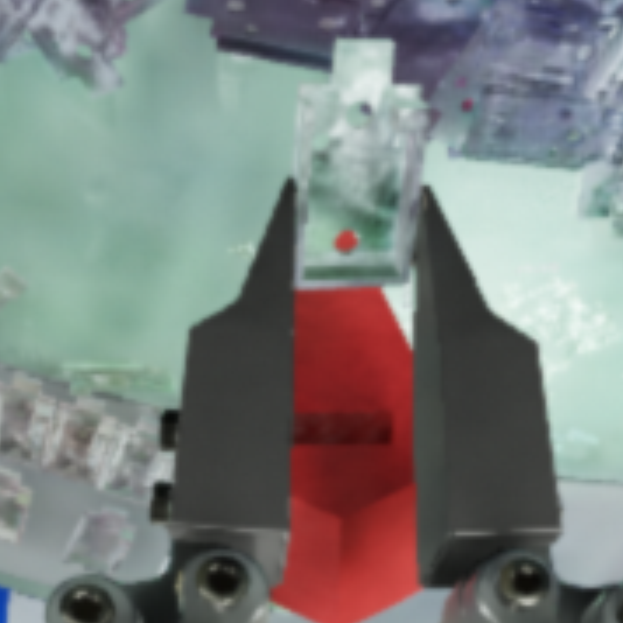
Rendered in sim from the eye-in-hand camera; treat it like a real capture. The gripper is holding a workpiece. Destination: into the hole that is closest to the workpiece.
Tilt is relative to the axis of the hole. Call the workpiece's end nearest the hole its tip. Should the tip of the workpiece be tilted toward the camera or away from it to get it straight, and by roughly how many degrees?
Away from the camera, 12°
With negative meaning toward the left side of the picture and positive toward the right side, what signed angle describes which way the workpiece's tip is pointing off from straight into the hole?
-3°
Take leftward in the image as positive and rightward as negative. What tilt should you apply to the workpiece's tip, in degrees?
-3°
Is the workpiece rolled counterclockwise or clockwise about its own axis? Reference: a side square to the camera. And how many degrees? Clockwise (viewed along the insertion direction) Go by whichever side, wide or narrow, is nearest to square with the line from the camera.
counterclockwise, 15°
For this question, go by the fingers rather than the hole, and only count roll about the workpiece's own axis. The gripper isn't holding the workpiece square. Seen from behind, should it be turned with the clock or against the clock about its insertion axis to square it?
It should be turned with the clock.
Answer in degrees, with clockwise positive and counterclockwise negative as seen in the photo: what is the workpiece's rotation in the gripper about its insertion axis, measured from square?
-10°
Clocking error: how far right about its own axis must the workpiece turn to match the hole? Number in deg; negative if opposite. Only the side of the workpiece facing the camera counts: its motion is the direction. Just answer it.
-10
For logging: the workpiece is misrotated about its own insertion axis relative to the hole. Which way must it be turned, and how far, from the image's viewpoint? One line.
clockwise 10 degrees
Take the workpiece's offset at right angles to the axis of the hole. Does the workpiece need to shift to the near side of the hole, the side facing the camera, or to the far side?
near
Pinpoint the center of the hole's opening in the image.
(337,427)
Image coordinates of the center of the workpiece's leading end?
(347,278)
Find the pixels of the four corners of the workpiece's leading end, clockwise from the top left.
(285,270), (398,267), (409,285), (291,289)
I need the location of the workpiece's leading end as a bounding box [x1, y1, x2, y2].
[285, 267, 409, 289]
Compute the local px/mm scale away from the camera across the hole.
4.2
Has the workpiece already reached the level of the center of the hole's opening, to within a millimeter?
no
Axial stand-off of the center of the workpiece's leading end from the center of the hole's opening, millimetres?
32.6 mm
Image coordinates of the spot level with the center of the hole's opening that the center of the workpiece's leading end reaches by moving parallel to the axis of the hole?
(343,415)
